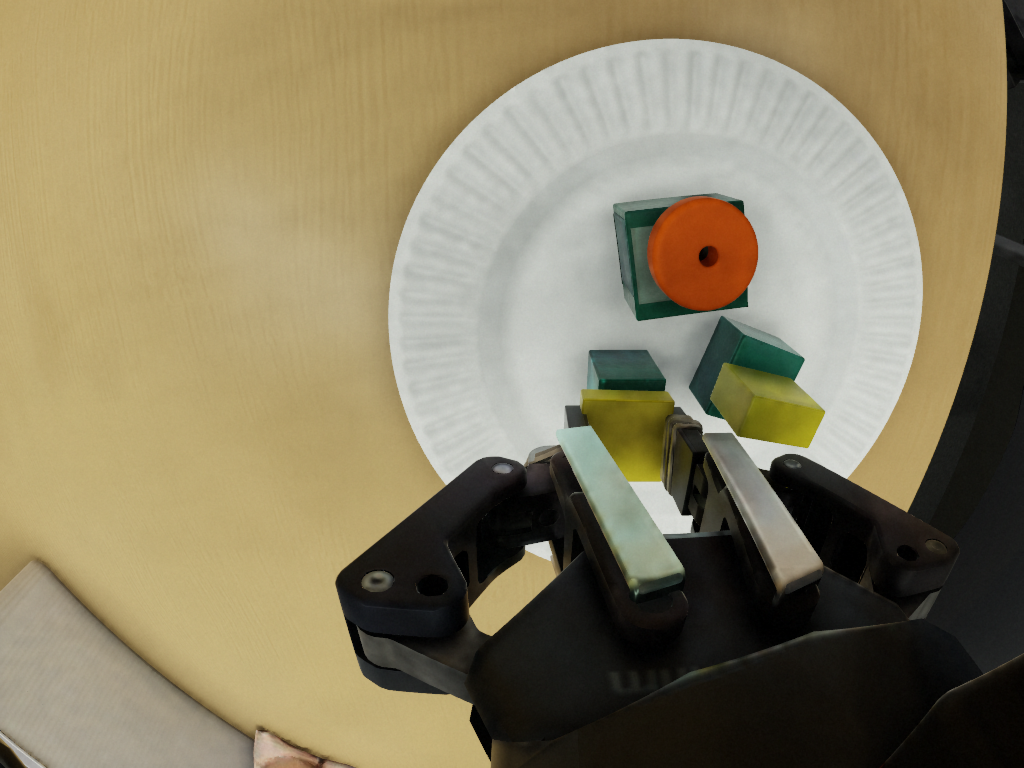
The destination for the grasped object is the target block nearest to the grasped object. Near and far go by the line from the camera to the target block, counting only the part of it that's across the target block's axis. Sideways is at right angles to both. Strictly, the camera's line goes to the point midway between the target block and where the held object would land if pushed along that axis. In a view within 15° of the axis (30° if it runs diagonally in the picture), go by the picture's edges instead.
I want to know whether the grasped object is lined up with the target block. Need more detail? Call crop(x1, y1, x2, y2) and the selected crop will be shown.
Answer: crop(540, 360, 720, 540)
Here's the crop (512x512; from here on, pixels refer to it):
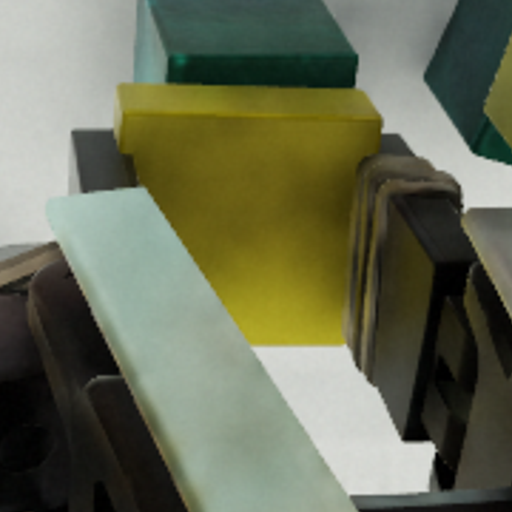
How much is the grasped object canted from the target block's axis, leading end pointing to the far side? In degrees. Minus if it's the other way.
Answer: 5
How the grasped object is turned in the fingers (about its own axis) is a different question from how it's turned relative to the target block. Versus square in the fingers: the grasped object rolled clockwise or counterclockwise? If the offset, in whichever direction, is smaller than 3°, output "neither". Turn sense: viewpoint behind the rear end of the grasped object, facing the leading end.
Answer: neither
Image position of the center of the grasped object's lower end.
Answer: x=230, y=201
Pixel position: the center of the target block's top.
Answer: x=253, y=182
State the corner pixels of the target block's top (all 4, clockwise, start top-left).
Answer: x=167, y=56, x=362, y=54, x=328, y=295, x=150, y=301
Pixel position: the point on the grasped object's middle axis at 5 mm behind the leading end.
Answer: x=236, y=219
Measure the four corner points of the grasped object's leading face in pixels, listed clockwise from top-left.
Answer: x=115, y=80, x=366, y=86, x=332, y=310, x=97, y=308
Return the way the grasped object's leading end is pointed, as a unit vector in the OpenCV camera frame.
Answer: [0.04, -0.36, 0.93]
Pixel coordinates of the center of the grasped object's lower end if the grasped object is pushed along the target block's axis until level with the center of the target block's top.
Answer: x=226, y=189
